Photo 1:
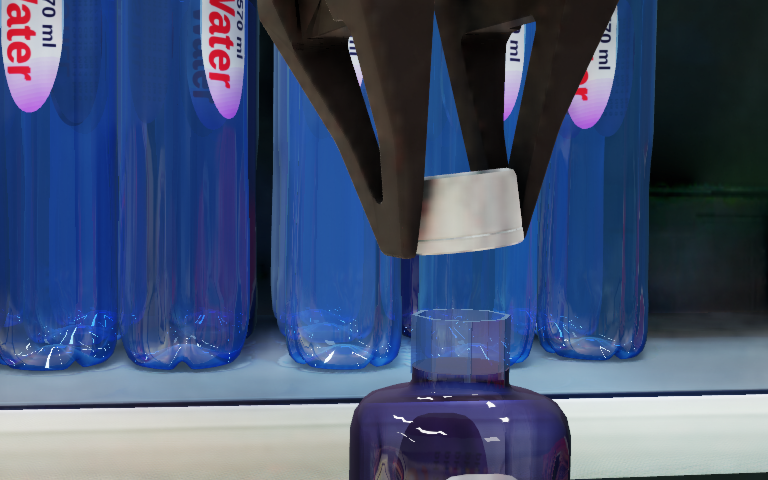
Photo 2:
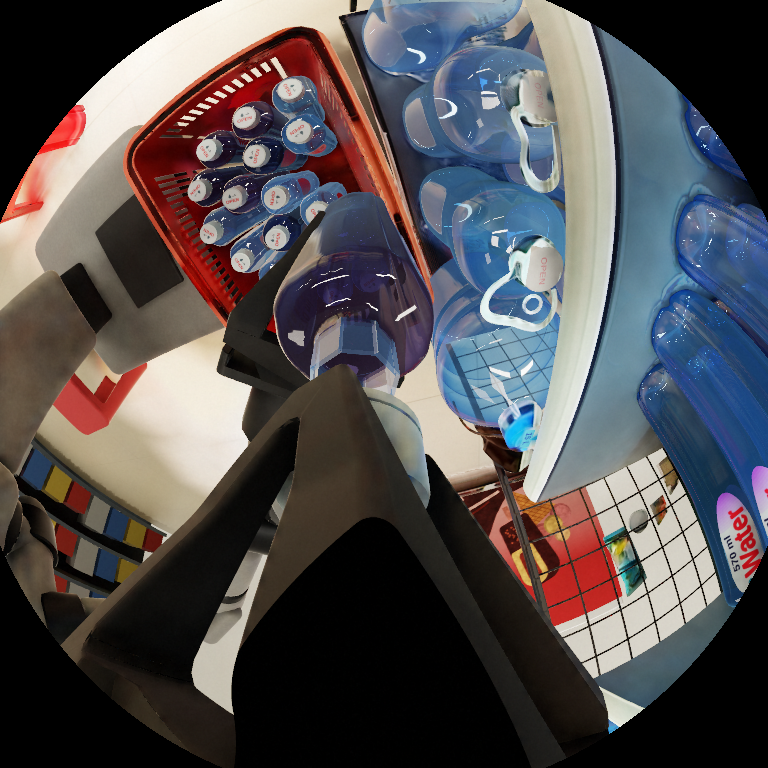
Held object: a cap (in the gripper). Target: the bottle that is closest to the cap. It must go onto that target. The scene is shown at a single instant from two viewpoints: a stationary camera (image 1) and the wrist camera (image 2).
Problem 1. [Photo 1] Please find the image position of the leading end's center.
(463, 246)
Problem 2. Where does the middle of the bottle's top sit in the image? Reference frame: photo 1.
(461, 314)
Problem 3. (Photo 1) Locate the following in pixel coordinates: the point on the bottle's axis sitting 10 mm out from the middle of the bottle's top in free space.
(462, 277)
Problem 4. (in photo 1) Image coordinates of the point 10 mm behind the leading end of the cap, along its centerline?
(459, 209)
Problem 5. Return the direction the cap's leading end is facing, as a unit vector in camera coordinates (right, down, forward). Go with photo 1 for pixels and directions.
[0.11, 0.99, 0.07]
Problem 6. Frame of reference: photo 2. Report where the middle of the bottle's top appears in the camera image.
(353, 384)
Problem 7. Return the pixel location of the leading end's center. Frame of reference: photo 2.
(354, 437)
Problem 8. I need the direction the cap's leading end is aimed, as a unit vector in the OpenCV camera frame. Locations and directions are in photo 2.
[-0.03, -0.60, 0.80]
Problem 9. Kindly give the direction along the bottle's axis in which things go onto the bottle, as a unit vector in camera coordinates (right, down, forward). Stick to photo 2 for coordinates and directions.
[-0.07, -0.69, 0.72]
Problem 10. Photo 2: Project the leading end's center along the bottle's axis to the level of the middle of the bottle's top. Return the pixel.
(354, 385)
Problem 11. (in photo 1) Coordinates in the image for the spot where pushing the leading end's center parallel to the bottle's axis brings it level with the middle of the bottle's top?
(462, 314)
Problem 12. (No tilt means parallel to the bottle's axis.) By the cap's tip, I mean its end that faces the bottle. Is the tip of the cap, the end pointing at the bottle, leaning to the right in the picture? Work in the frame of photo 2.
Yes
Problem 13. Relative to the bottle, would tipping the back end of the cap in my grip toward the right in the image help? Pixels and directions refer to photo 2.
Yes
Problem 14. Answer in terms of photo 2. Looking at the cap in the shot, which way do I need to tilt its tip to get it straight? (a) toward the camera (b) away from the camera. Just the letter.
a
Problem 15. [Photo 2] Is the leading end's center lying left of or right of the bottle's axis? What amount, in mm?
0.3 mm right
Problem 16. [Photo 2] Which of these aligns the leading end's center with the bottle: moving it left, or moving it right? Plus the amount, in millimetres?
0.3 mm left
